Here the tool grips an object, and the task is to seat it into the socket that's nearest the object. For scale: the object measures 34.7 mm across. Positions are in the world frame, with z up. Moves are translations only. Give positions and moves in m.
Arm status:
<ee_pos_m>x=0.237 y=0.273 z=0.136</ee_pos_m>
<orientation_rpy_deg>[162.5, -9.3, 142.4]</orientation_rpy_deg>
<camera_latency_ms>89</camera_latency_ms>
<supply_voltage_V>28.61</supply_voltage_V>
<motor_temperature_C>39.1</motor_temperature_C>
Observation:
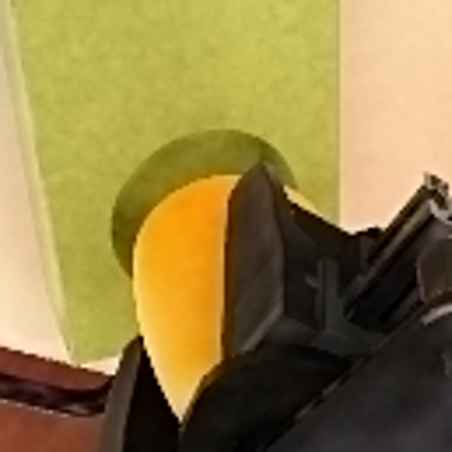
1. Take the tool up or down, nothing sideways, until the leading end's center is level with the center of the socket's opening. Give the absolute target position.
x=0.237 y=0.273 z=0.121

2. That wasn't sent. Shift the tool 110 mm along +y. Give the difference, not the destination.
x=0.000 y=0.110 z=0.000

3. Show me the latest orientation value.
[162.5, -9.3, 142.4]
